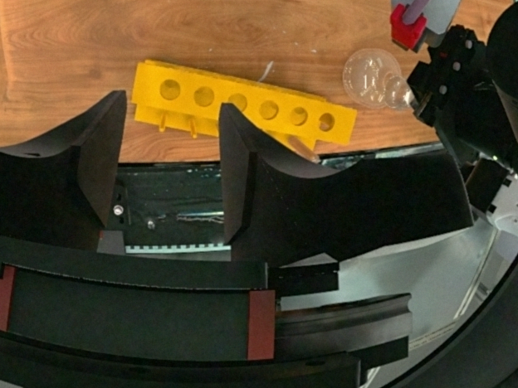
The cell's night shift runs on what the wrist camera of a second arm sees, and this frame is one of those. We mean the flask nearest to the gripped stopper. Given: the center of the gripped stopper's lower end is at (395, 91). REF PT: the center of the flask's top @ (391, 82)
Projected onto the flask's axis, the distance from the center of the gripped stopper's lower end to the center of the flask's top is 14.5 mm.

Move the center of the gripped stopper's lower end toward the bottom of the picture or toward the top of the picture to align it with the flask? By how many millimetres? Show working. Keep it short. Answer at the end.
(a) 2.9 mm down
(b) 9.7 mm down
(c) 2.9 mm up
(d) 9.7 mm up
Leading end at (395, 91), flask at (391, 82)
Gap along the axis ≈ 14.5 mm
Pushed straight on, it lands at (388, 89)
Its miss has a component of 8.4 px toward the bottom of the picture
Scale that way ≈ 0.87 px/mm
Offset = 8.4 / 0.87 = 9.7 mm
=> d
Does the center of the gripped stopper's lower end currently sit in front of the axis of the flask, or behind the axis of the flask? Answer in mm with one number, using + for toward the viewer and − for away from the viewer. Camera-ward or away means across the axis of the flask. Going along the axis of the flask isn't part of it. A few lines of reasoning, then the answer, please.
Leading end at (395, 91), flask at (391, 82)
Gap along the axis ≈ 14.5 mm
Pushed straight on, it lands at (388, 89)
Its miss has a component of 2.1 px toward the viewer
Scale that way ≈ 0.64 px/mm
Offset = 2.1 / 0.64 = 3.3 mm
=> 3.3
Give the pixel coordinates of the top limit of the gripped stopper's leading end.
(399, 74)
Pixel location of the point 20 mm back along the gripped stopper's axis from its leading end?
(405, 95)
